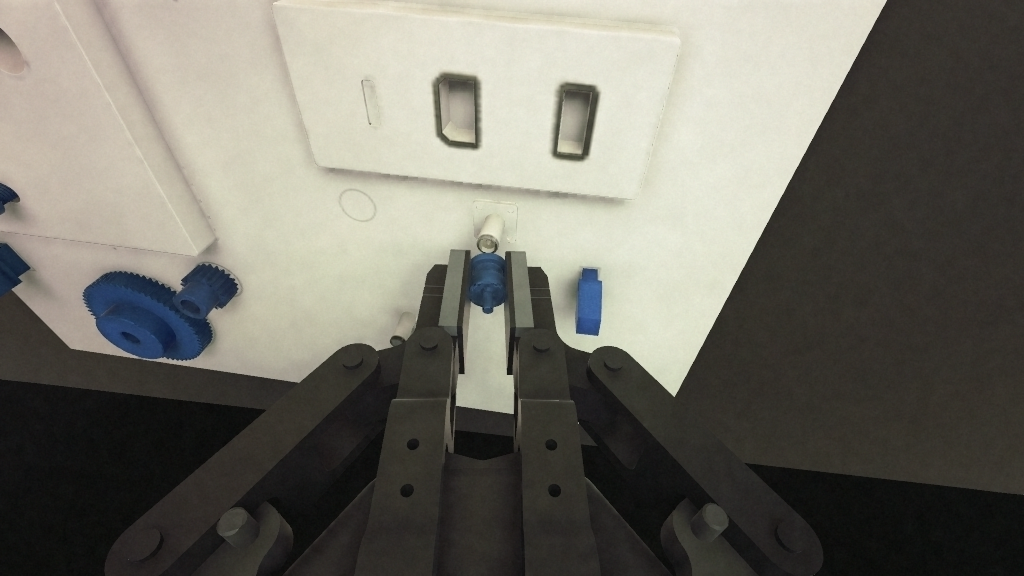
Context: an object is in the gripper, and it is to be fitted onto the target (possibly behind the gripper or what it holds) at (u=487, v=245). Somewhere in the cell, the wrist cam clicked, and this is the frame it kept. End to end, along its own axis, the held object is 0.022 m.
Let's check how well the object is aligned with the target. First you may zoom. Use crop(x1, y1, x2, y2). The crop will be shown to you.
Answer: crop(420, 220, 550, 350)
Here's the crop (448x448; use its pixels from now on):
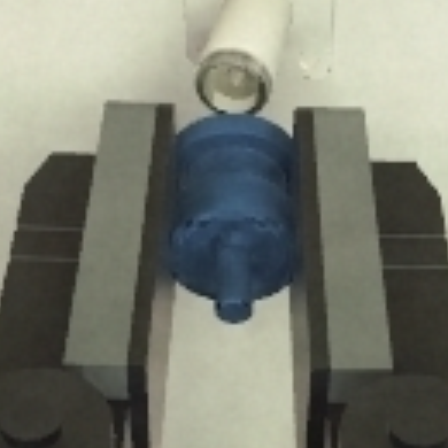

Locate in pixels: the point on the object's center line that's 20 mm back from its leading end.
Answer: (232, 299)

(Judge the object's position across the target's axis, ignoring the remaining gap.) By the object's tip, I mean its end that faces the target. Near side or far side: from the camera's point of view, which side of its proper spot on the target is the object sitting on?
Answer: Far side

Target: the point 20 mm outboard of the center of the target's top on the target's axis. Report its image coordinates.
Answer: (195, 209)

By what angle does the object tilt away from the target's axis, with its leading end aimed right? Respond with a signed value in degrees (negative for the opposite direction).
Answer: -10

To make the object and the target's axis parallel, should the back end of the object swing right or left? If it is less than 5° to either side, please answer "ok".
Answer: left

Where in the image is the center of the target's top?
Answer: (231, 89)

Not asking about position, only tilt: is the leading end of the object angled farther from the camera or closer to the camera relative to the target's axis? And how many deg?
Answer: closer, 1°

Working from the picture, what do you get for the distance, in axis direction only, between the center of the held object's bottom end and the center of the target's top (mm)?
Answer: 7.4 mm

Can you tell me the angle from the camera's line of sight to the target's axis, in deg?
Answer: 38°

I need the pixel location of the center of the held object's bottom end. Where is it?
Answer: (234, 158)

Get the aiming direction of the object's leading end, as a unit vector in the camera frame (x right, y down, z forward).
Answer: [-0.03, -0.72, 0.70]

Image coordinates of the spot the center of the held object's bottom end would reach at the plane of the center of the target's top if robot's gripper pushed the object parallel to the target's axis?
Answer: (246, 115)
